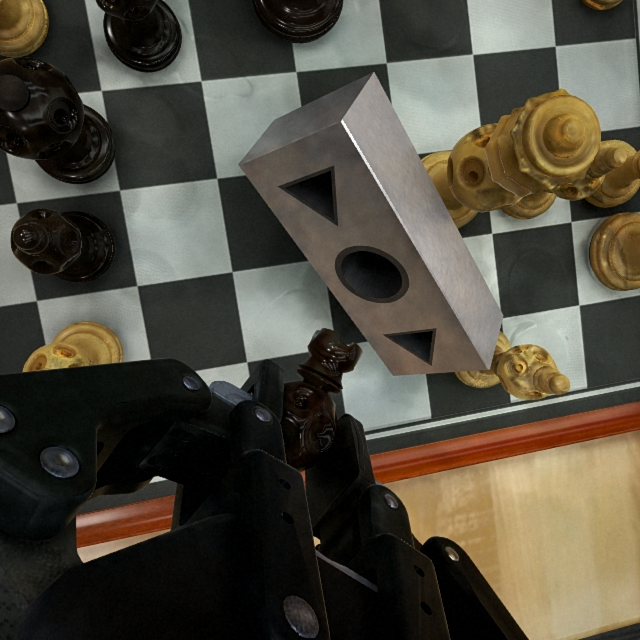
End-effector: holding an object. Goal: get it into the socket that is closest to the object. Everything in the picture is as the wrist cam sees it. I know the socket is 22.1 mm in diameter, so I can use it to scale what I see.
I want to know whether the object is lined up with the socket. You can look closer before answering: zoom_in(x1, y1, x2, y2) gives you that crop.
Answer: zoom_in(200, 160, 470, 430)
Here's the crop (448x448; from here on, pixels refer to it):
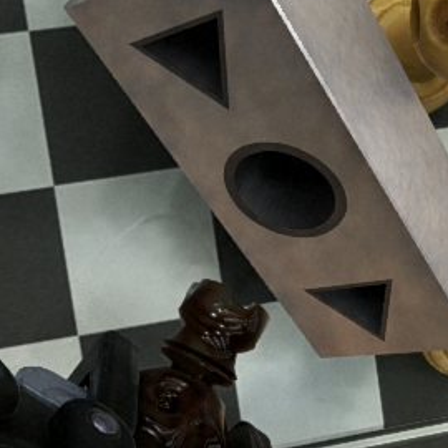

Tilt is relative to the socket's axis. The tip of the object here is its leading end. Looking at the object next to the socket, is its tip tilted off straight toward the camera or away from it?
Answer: Its tip is tilted off toward the camera.

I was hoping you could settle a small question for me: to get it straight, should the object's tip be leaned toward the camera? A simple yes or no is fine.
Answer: No

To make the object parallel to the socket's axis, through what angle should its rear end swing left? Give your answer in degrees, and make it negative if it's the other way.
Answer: -1.8

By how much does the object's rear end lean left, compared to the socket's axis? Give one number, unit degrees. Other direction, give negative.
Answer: 1.8
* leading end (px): [232, 298]
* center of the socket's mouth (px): [283, 191]
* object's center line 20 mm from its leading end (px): [184, 392]
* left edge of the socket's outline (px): [235, 169]
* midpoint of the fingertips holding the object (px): [159, 422]
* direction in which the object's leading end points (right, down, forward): [0.45, -0.85, 0.28]
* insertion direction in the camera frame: [0.37, -0.72, 0.58]
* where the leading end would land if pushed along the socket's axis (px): [282, 193]
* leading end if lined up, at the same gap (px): [234, 297]
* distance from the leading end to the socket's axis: 0.6 mm
